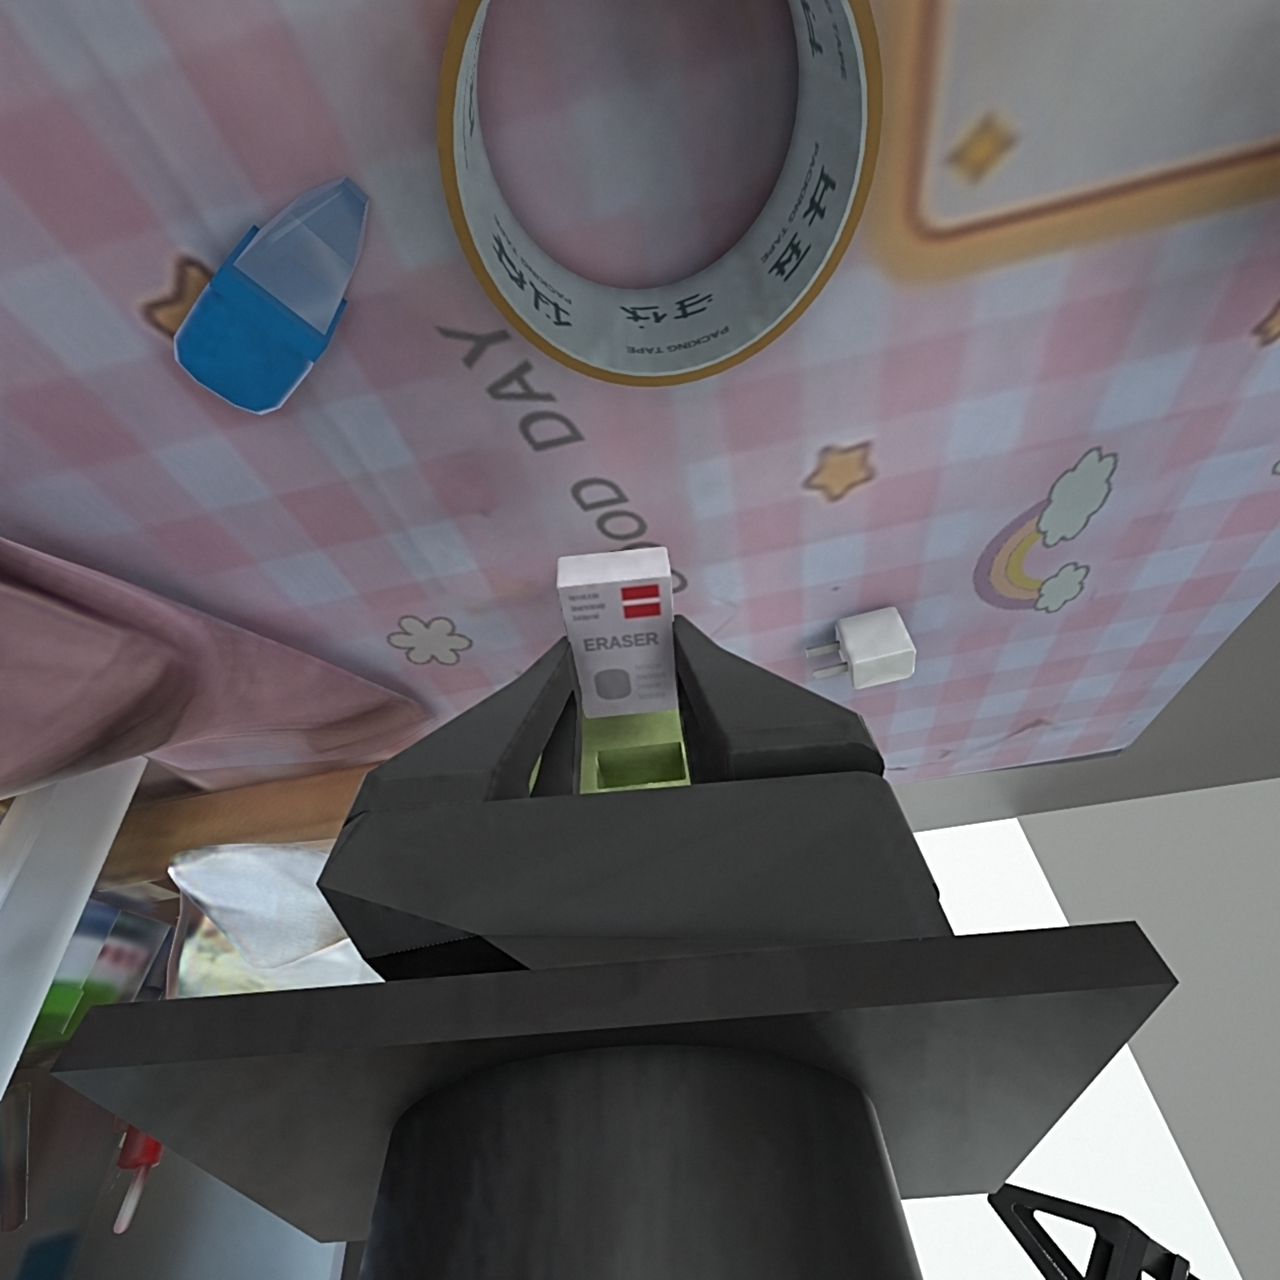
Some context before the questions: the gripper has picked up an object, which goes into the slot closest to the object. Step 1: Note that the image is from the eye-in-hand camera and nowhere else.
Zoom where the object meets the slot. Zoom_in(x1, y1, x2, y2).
zoom_in(510, 540, 820, 850)
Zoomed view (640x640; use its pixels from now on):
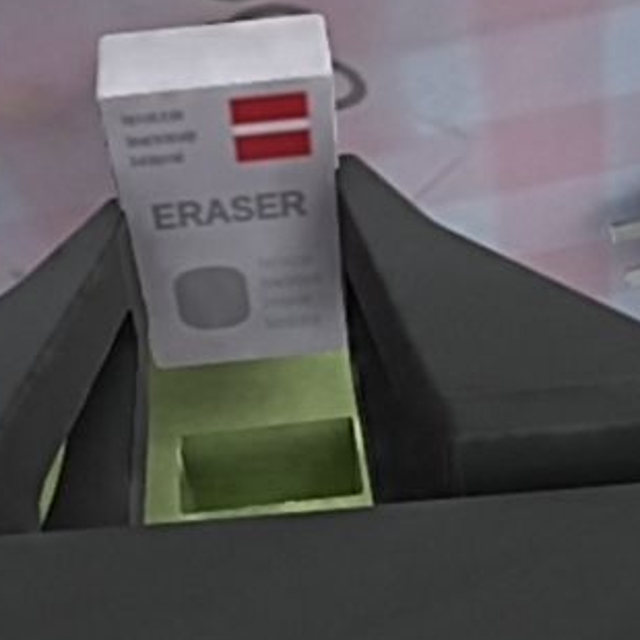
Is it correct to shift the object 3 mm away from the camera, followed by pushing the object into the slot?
No. That move goes the wrong way. Swing the object's tail end 7° towards the camera, pivoting on its leading end. Move the object 3 mm towards the camera. Then guide it straight in.
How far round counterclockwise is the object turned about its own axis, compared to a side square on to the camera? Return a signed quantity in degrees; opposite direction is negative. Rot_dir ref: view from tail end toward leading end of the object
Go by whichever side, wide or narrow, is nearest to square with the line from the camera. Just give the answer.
-3
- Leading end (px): (250, 329)
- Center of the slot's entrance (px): (268, 464)
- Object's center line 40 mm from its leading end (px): (217, 95)
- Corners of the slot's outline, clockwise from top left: (176, 436), (353, 416), (364, 494), (180, 515)
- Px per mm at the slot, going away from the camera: 6.1
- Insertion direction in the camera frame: [0.07, 0.62, 0.78]
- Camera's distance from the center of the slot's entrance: 19.8 cm
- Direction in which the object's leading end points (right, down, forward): [0.08, 0.71, 0.70]
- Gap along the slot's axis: 32 mm
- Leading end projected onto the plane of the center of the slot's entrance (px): (266, 444)
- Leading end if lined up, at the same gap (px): (252, 350)
